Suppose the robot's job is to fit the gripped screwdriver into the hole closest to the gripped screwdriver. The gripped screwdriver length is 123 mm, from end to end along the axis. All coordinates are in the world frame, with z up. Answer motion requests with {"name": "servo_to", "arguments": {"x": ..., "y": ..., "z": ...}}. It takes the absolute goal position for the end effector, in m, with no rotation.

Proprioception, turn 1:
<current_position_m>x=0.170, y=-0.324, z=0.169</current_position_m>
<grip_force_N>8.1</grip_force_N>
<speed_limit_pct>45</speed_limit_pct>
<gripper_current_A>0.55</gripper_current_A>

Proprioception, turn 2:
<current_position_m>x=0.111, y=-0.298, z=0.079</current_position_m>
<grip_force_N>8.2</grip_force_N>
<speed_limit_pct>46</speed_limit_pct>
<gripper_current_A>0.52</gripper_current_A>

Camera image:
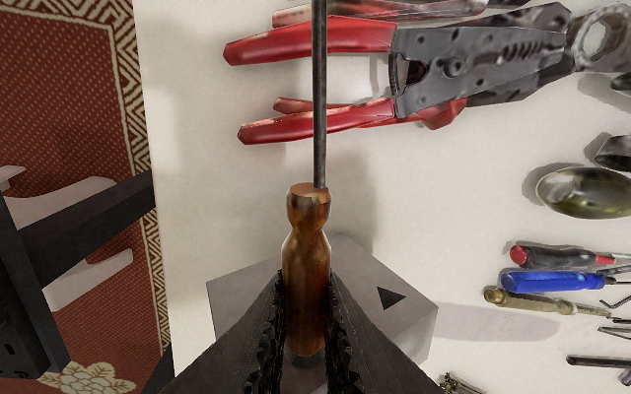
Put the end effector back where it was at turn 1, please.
{"name": "servo_to", "arguments": {"x": 0.170, "y": -0.324, "z": 0.169}}
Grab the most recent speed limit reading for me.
46%
